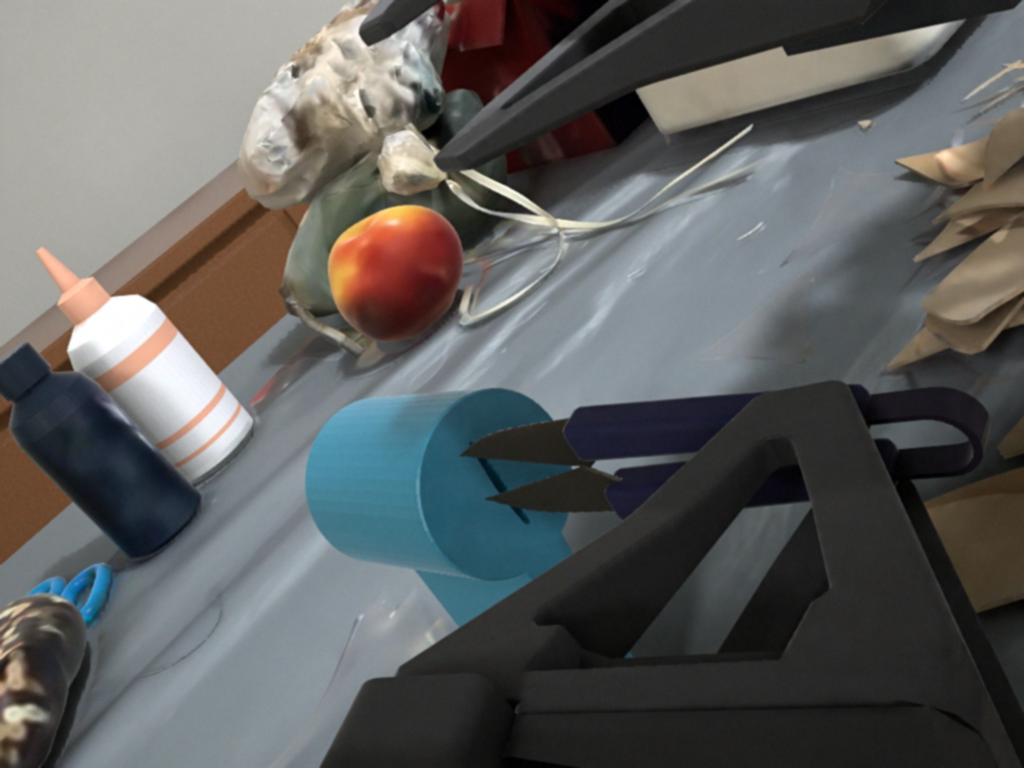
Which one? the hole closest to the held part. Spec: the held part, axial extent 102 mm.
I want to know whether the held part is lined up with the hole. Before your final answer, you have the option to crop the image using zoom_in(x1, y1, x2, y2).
zoom_in(390, 280, 810, 700)
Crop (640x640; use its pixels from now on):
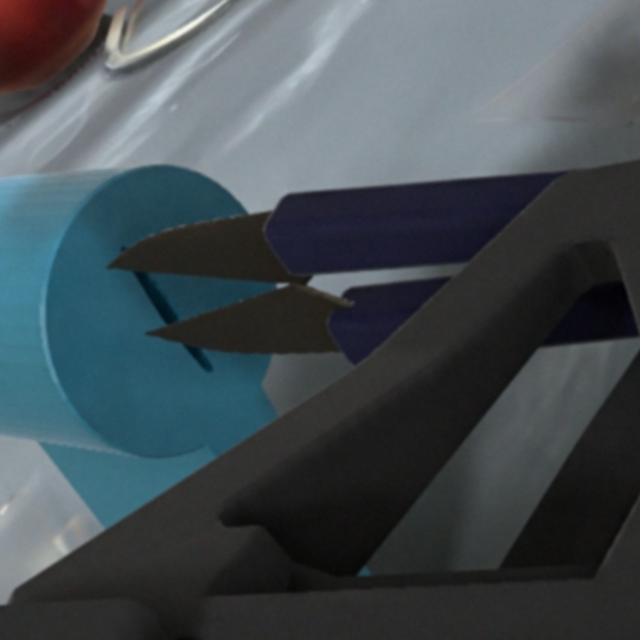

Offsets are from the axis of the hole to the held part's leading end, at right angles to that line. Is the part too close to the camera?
Yes.

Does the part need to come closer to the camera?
No.

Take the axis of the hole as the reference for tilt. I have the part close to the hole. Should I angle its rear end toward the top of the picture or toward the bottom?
Bottom

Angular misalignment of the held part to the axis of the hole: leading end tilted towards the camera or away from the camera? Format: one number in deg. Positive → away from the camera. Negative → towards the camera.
-11

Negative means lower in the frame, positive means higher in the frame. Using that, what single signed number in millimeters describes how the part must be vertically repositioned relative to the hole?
-1.1 mm

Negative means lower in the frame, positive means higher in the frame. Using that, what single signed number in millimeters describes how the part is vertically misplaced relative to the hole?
+1.1 mm

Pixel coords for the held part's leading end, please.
[124, 300]

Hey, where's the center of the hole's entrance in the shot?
[167, 310]

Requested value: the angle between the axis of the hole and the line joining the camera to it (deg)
36°

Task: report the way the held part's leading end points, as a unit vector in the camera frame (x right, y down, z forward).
[-0.74, 0.12, 0.67]

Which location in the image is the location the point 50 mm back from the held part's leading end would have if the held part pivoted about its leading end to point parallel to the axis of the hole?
[383, 308]

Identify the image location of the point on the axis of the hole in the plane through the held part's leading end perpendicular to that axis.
[177, 311]

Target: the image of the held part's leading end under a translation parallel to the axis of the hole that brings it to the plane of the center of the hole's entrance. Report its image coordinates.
[115, 300]
